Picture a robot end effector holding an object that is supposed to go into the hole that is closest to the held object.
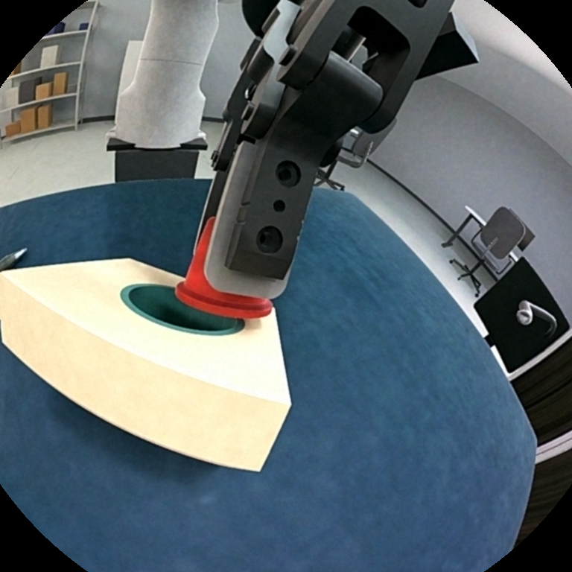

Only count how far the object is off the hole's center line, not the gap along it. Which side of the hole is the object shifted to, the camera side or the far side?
The far side, 2.8 mm.

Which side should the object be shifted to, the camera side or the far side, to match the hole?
The camera side, 2.8 mm.

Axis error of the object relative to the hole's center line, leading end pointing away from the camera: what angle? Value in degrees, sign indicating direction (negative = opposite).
+0.6

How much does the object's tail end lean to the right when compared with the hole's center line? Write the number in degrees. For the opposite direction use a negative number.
-5.0

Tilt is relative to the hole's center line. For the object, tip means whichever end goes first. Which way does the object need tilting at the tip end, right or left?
Left

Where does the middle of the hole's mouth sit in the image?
x=183, y=305

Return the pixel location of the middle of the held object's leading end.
x=223, y=300

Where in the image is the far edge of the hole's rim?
x=190, y=292

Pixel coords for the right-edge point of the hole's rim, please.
x=237, y=320

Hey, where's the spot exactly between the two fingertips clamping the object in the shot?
x=232, y=257

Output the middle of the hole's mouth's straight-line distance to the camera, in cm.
8.1 cm

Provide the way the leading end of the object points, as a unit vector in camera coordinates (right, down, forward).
[-0.25, 0.96, 0.14]

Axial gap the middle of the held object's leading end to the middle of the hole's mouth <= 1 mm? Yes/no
no

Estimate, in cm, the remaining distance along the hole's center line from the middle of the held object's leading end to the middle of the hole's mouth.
0.47 cm
